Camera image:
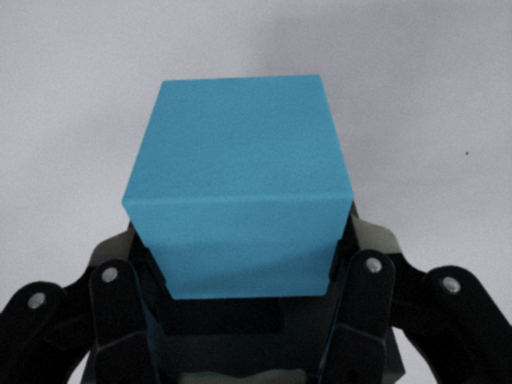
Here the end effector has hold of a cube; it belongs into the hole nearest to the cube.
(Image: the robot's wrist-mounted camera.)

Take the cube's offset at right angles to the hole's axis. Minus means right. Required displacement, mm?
19.4 mm
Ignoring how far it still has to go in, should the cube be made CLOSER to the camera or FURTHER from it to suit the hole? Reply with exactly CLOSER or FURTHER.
CLOSER
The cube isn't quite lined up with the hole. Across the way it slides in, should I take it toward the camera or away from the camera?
toward
